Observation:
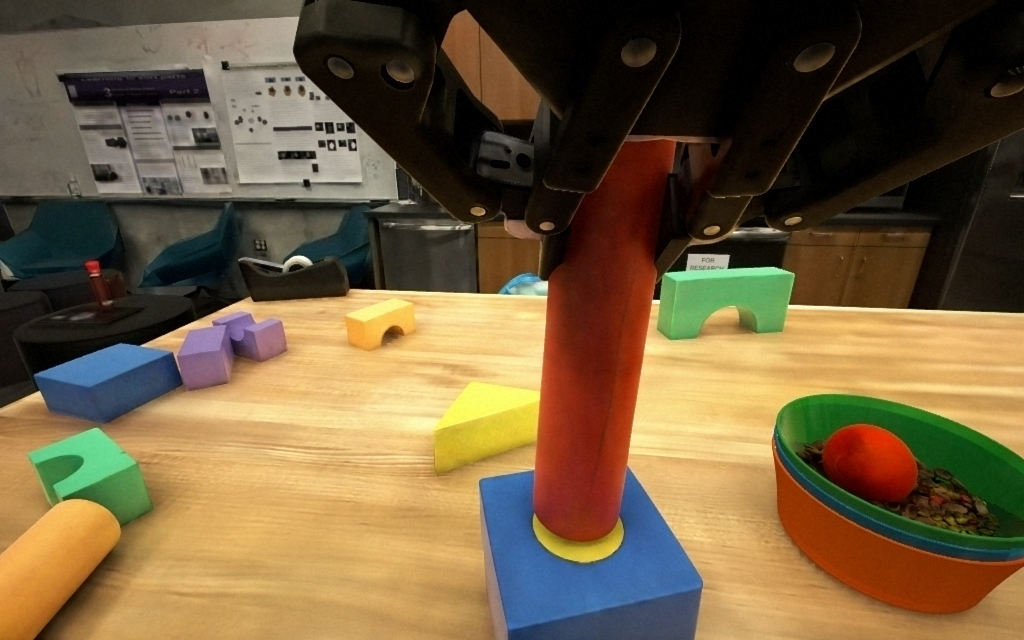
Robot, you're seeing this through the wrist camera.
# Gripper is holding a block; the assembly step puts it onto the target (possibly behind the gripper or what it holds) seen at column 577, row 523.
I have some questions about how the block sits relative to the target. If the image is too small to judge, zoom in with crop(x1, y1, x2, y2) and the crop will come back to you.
crop(350, 150, 840, 640)
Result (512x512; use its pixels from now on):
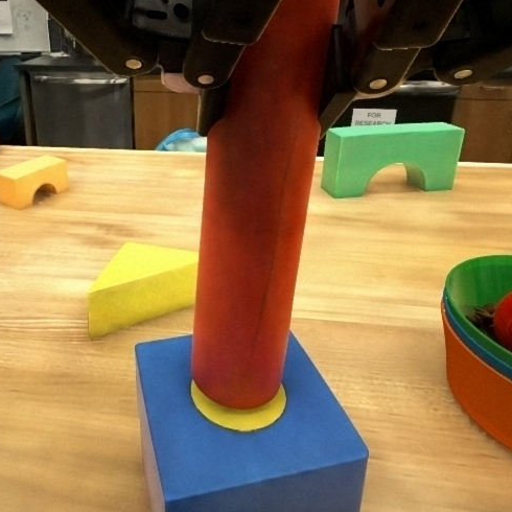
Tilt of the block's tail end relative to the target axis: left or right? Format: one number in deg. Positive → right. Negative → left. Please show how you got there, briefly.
Leading end at (235, 373)
50 mm back along its center line: (247, 272)
If it were straight, that would be at (239, 270)
The difference has a component of 7.4 px right
At about 2.68 px/mm, that's 7.4 / 2.68 = 2.8 mm
Its tail end leans asin(2.8 / 50) = 3° that way, so its leading end points left
=> 3
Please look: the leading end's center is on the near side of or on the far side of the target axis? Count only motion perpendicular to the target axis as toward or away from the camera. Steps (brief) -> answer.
Leading end at (235, 373), target at (238, 389)
Gap along the axis ≈ 2.7 mm
Pushed straight on, it lands at (235, 378)
Its miss has a component of 10.9 px to the far side
Scale that way ≈ 1.83 px/mm
Offset = 10.9 / 1.83 = 6.0 mm
=> Far side
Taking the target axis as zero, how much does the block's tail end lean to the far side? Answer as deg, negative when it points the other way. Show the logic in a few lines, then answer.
If it were straight, the block would be seen about 47° from end-on
It's seen about 45° from end-on
Its tail end leans 47 - 45 = 2° to the near side, so its leading end points to the far side
=> -2
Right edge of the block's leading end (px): (280, 380)
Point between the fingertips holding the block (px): (257, 113)
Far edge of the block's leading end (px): (236, 342)
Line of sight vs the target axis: 45°
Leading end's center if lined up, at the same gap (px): (238, 384)
